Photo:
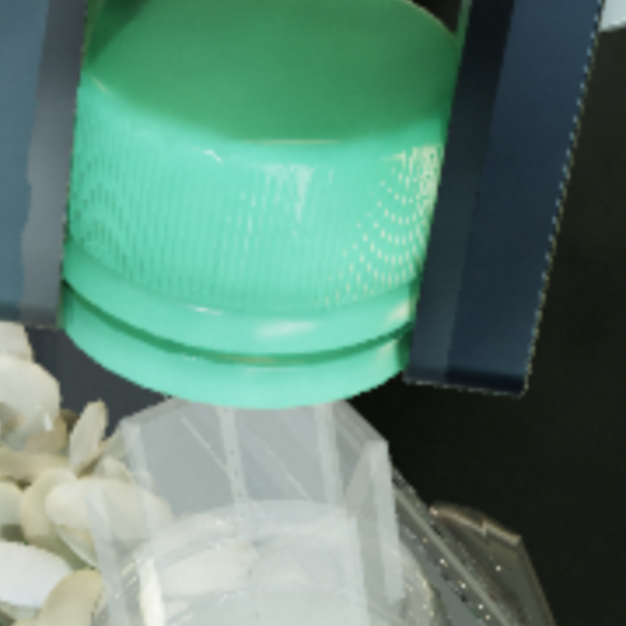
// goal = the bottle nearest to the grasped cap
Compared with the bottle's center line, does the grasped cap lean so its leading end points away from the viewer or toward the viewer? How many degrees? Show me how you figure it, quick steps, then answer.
If it were straight, the grasped cap would be seen about 55° from end-on
It's seen about 57° from end-on
Its upper end leans 57 - 55 = 2° away from the viewer, so its leading end points toward the viewer
=> toward, 2°
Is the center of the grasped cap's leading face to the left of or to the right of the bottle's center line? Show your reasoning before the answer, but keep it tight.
Leading end at [238, 299], bottle at [233, 467]
Gap along the axis ≈ 14.1 mm
Pushed straight on, it lands at [265, 464]
Its miss has a component of 31.5 px to the right
Scale that way ≈ 14.6 px/mm
Offset = 31.5 / 14.6 = 2.2 mm
=> right
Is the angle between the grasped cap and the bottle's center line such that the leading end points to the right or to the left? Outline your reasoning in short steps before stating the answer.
Leading end at [238, 299]
10 mm back along its center line: [255, 165]
If it were straight, that would be at [218, 170]
The difference has a component of 37.6 px to the right
At about 16.04 px/mm, that's 37.6 / 16.04 = 2.3 mm
Its upper end leans asin(2.3 / 10) = 13° that way, so its leading end points to the left
=> left
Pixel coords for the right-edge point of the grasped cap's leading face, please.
[429, 302]
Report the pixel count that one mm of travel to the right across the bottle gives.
14.6
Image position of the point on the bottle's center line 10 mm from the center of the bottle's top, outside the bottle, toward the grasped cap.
[214, 352]
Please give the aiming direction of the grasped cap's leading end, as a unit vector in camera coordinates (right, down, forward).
[-0.02, 0.76, 0.65]
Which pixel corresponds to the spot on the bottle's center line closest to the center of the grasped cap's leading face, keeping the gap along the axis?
[206, 302]
